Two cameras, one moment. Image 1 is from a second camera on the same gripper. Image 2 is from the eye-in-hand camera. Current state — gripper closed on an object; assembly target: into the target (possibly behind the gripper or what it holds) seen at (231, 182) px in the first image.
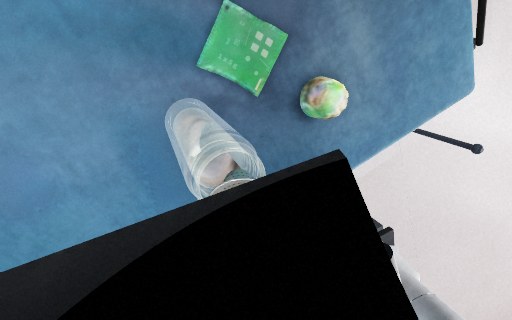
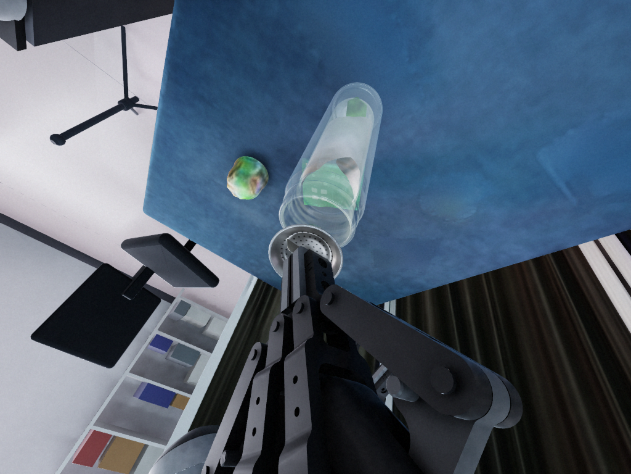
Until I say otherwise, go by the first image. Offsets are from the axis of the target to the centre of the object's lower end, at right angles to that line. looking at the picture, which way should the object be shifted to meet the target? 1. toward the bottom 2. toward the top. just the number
1

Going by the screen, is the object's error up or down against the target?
The error is up on the screen.

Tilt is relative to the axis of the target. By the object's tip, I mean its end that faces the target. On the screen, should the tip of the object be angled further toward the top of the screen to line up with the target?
No

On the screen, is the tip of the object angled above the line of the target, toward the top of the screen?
Yes

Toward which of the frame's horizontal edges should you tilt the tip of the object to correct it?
Toward the bottom edge

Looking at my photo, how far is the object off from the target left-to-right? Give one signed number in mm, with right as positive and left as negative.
+3.5 mm

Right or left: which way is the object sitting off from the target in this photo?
right

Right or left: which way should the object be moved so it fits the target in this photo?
left

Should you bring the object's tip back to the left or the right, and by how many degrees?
The left, 13°

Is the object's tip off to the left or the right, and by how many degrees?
The right, 13°

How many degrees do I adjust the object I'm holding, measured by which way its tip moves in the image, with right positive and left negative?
-13°
